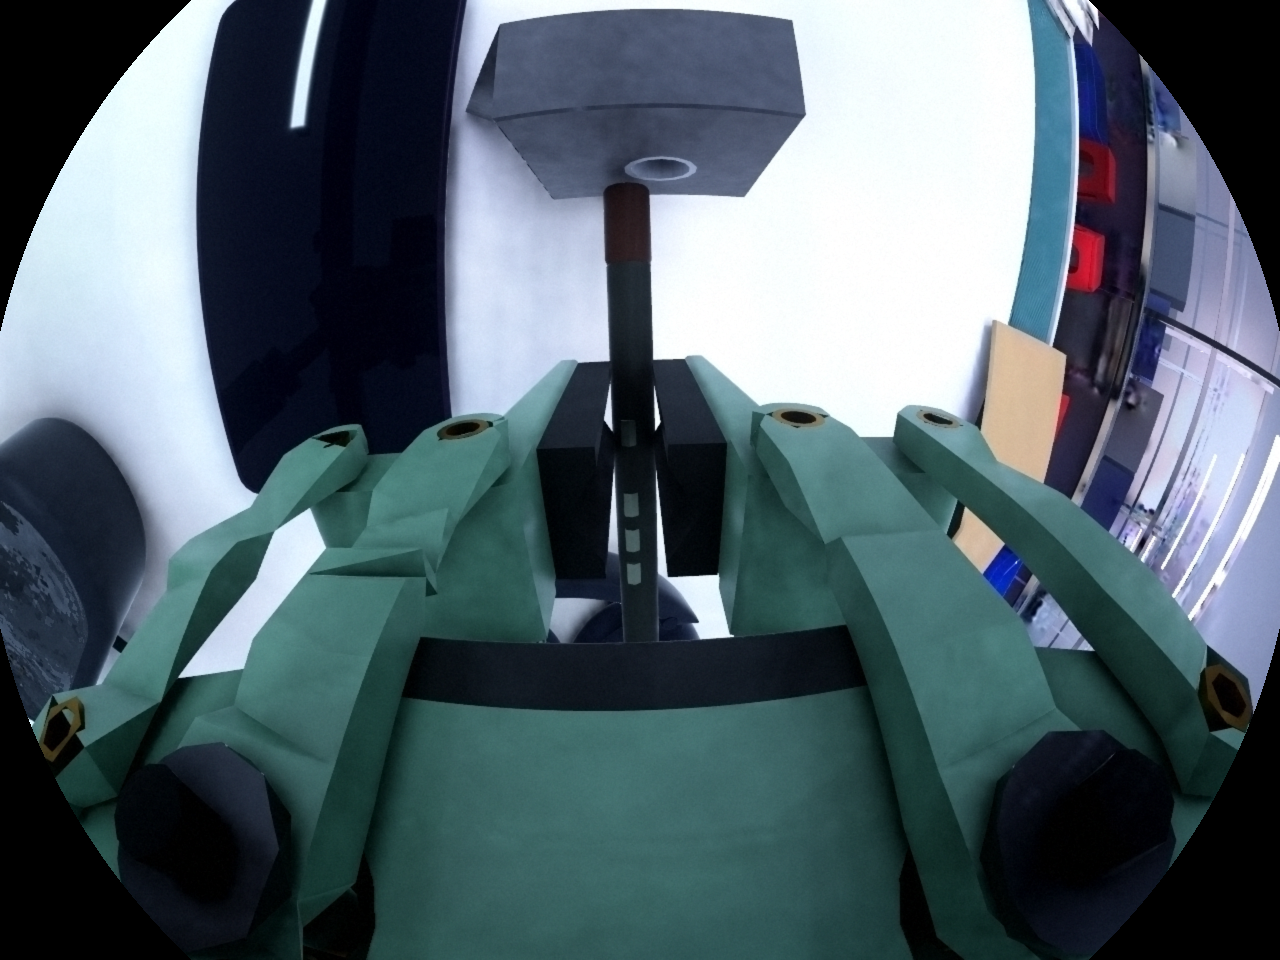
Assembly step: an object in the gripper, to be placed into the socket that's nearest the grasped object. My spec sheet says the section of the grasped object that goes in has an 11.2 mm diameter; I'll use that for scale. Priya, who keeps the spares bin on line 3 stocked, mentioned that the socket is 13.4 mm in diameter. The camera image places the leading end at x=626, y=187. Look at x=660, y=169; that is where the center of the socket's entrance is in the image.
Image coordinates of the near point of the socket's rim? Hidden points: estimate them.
x=661, y=159
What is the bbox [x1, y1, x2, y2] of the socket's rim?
[631, 159, 689, 178]
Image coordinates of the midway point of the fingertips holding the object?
x=632, y=407
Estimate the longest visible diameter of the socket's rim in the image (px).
58
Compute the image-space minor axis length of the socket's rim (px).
20
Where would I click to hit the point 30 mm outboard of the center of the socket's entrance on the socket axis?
x=663, y=292
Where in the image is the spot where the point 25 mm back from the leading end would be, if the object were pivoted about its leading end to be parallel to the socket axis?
x=627, y=285
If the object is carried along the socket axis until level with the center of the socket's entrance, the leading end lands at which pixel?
x=626, y=178
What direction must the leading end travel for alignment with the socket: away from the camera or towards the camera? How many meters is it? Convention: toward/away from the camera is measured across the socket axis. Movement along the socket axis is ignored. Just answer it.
0.0058 m towards
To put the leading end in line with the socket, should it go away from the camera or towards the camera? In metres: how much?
0.0058 m towards
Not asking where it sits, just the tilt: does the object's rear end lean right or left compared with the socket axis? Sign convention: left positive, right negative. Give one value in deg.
-1
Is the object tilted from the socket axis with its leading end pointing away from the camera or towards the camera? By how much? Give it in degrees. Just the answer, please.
1° away
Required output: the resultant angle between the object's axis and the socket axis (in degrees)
1
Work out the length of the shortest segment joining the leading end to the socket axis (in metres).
0.0099
